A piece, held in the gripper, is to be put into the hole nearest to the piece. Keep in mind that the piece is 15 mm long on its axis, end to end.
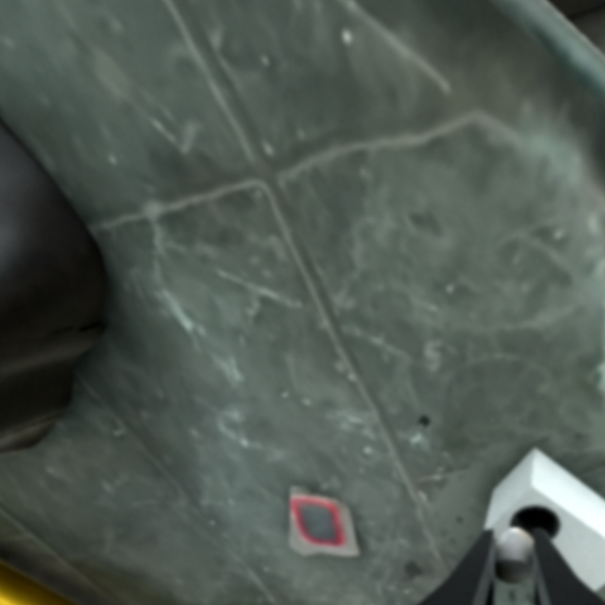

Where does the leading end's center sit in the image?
[515, 536]

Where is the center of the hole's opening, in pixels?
[535, 525]

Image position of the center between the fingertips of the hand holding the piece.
[513, 544]

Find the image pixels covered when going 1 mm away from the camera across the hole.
2.0

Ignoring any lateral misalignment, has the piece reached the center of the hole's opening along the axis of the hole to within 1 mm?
no

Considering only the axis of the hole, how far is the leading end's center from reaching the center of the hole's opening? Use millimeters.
16.4 mm

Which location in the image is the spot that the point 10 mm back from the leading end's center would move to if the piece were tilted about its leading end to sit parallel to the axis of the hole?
[512, 558]

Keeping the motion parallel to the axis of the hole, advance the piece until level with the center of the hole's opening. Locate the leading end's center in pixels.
[519, 506]

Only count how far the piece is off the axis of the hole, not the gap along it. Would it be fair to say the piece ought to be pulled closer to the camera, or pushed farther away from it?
pushed

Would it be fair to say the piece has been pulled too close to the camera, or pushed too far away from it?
pulled

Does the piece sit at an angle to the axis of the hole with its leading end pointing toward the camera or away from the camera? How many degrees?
1° toward
